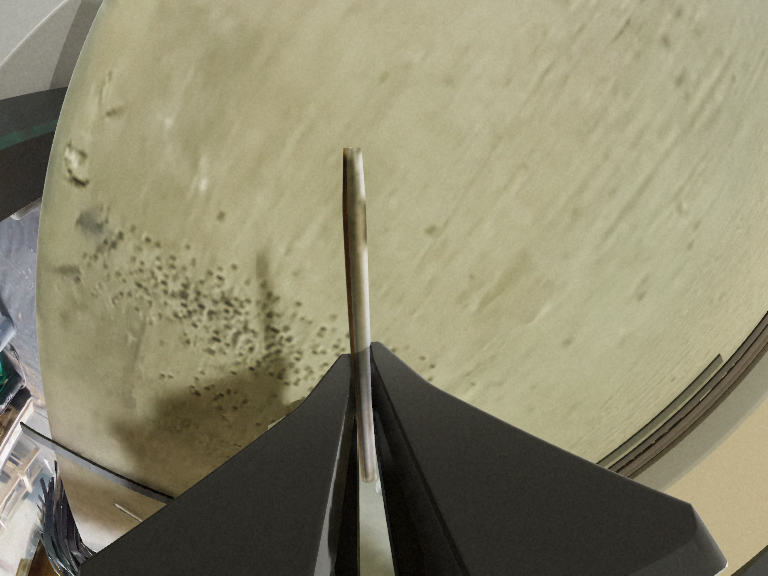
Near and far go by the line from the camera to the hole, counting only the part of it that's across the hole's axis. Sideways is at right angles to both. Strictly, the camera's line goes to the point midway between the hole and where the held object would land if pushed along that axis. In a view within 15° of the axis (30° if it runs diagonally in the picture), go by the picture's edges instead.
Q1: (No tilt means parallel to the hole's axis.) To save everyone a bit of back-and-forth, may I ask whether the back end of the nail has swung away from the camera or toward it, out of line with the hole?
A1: Away
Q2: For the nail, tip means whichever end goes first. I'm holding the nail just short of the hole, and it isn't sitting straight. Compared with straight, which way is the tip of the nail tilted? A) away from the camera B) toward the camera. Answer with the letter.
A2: B
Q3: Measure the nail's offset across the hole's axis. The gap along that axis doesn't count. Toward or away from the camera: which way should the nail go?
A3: Away from the camera
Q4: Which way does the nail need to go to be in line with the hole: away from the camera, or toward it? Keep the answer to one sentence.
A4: It needs to go away from the camera.
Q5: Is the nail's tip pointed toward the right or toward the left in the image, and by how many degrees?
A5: Toward the left, 15°
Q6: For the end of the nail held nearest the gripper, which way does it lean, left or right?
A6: right
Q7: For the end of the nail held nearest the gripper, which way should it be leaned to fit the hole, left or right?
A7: left
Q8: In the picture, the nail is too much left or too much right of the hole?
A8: Too much left
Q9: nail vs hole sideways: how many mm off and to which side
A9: 4.5 mm, left
